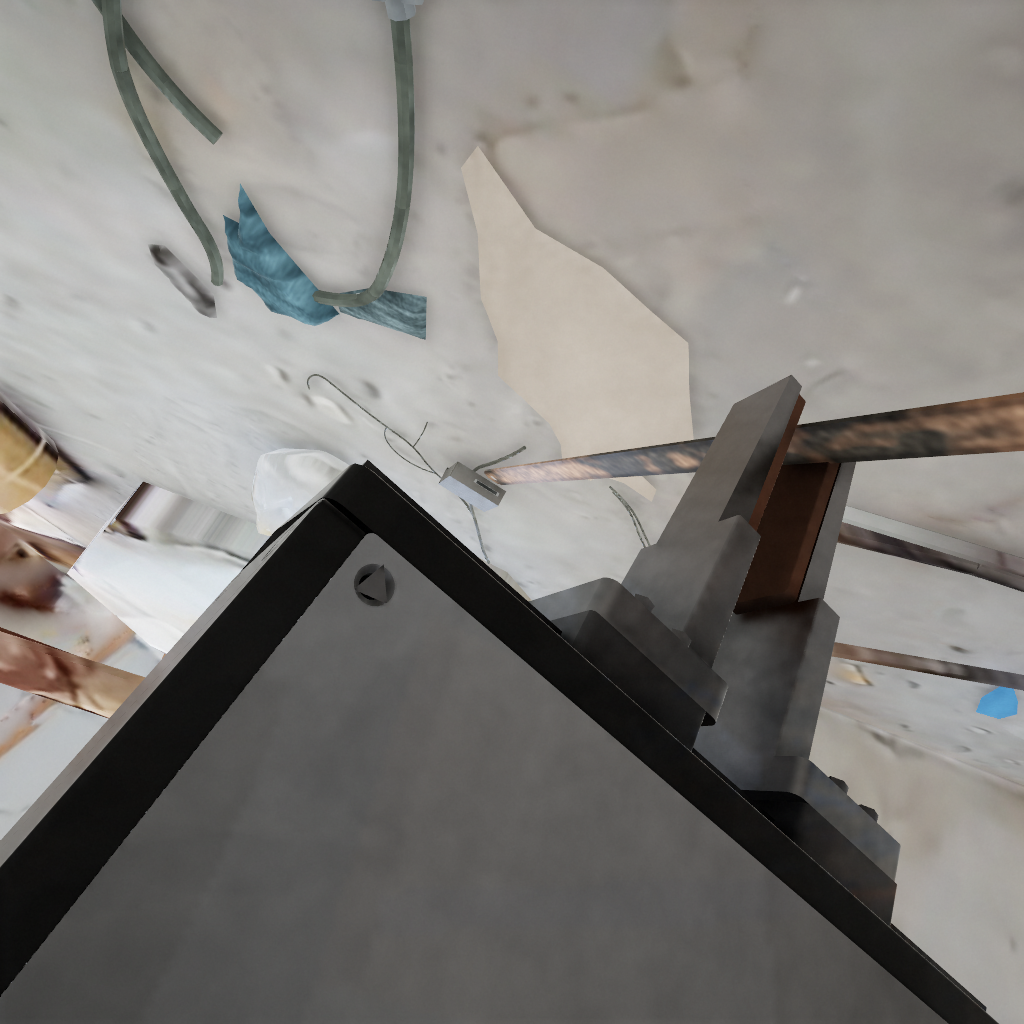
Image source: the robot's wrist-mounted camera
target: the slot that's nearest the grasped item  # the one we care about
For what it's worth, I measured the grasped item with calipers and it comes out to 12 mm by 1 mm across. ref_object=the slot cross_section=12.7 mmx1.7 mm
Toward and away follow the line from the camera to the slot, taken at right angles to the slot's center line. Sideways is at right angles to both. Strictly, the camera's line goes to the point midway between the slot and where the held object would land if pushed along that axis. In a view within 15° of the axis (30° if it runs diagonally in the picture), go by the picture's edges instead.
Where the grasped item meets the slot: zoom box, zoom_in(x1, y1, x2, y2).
zoom_in(430, 410, 530, 510)
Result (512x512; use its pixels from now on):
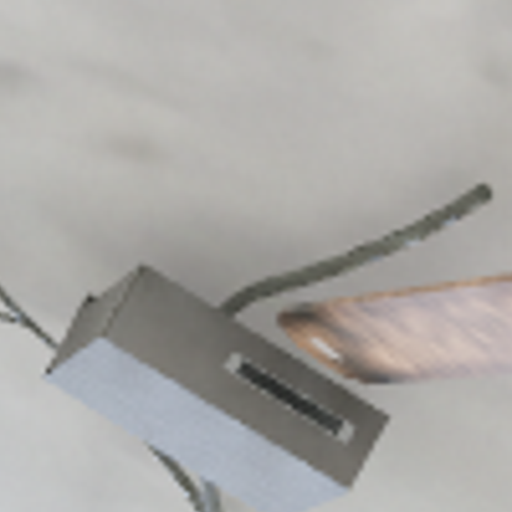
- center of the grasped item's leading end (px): [308, 347]
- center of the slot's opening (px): [290, 397]
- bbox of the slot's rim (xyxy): [235, 359, 344, 436]
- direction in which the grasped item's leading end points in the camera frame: [-0.31, -0.02, 0.95]
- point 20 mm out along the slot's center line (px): [344, 369]
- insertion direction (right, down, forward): [-0.31, 0.11, 0.95]
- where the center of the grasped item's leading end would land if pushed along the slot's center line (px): [300, 351]
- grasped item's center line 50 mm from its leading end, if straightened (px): [459, 261]
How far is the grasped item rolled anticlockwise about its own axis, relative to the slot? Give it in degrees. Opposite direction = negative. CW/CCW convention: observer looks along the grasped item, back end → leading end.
-6
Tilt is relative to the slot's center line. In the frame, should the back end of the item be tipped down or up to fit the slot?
up
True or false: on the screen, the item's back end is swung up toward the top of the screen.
False
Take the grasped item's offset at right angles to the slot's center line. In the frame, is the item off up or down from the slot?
up
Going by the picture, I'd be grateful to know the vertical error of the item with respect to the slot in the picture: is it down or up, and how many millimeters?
Up, 3.7 mm
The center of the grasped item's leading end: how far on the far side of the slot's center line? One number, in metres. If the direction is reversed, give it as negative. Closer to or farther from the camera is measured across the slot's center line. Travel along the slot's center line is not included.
0.0035
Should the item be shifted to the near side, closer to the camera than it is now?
Yes
